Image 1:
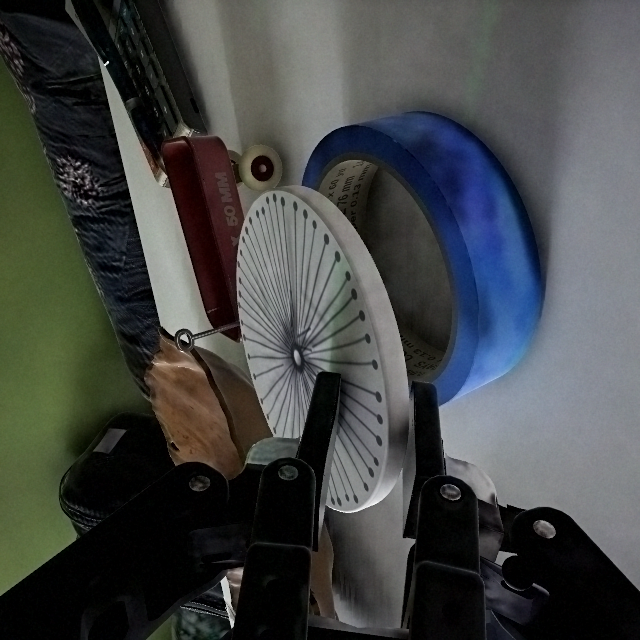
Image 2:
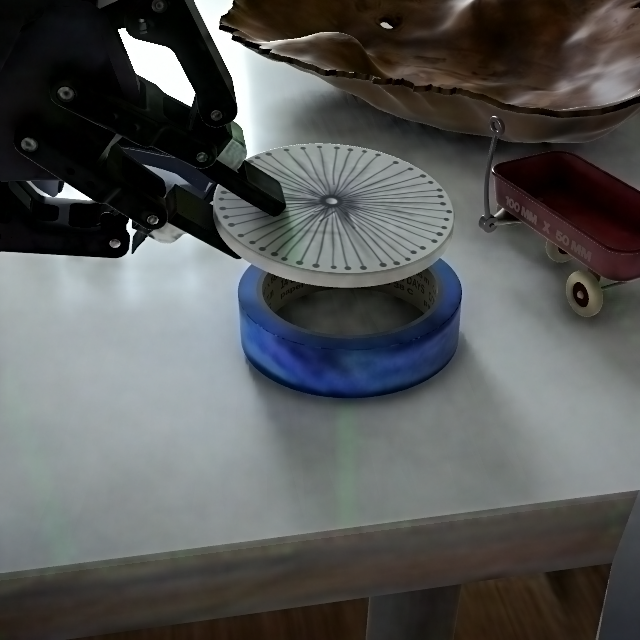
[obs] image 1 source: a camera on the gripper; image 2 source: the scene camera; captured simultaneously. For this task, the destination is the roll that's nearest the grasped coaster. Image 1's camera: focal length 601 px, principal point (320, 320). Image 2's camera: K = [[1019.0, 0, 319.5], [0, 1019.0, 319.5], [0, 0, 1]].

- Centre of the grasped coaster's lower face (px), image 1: (317, 347)
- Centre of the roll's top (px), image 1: (372, 274)
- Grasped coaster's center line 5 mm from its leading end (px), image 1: (303, 350)
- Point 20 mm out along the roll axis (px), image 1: (321, 293)
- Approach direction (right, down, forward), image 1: [0.85, -0.33, 0.42]
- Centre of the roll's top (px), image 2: (349, 286)
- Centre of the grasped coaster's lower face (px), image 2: (333, 217)
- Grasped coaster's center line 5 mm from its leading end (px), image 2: (334, 207)
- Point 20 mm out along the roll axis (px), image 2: (349, 245)
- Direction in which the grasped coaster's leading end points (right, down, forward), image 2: [-0.07, 0.78, 0.62]
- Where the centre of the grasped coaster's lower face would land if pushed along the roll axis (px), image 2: (333, 267)
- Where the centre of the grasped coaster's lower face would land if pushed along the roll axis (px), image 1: (379, 321)
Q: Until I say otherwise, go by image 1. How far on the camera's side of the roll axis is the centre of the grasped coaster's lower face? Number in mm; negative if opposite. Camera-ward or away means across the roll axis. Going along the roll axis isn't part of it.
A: -6.9
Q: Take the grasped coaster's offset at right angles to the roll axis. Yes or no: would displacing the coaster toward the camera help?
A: Yes
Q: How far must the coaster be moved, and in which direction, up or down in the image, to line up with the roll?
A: 15.6 mm up
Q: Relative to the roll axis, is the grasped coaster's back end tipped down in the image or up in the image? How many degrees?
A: Up, 7°
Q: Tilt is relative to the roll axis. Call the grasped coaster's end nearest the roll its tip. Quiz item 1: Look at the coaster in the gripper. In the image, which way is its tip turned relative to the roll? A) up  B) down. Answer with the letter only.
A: B
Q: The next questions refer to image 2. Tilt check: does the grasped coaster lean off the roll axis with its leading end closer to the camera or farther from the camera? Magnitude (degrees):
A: Farther, 5°
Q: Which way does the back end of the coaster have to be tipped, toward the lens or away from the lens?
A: Away from the lens
